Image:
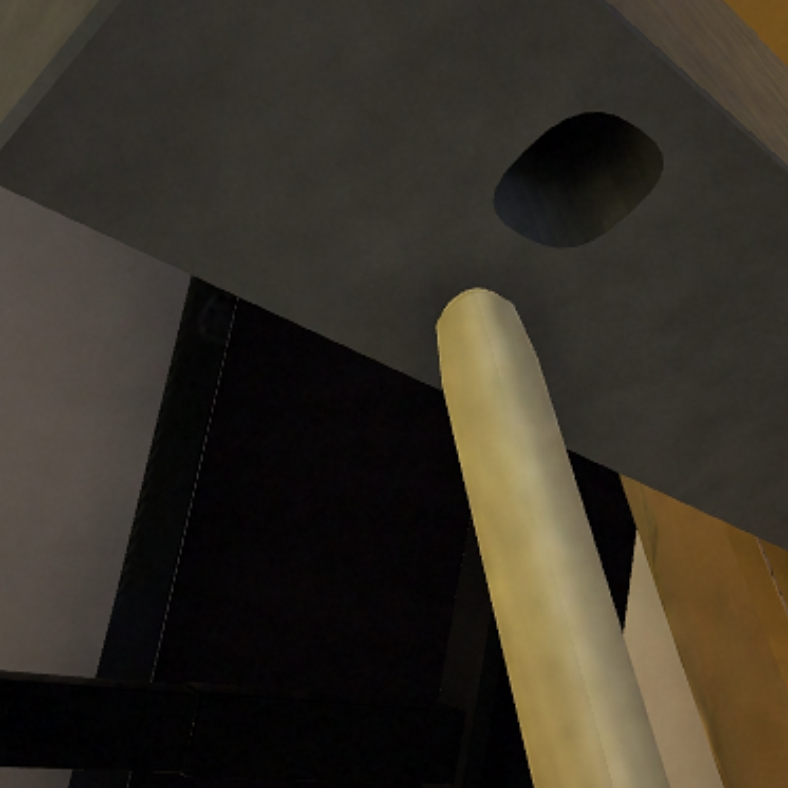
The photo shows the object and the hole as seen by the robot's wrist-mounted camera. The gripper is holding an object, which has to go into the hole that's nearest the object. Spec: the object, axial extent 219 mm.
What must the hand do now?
Tilt the object's back end 7.1 degrees closer to the camera, pivoting on its leading end. Shift the object 6.3 mm right and 4.8 mm farther from the camera. Then push it straight in.
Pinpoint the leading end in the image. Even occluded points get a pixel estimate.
(472, 305)
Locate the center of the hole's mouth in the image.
(578, 184)
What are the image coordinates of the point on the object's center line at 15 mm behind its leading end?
(568, 664)
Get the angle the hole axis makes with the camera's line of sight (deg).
44.8 degrees
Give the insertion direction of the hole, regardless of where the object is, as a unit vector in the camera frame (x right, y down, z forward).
[-0.22, -0.73, 0.64]
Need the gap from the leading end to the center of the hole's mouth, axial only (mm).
9.3 mm
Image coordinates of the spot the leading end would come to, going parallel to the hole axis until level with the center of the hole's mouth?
(429, 159)
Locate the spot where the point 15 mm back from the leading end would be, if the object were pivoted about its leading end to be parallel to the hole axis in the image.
(571, 642)
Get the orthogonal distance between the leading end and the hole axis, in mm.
7.9 mm
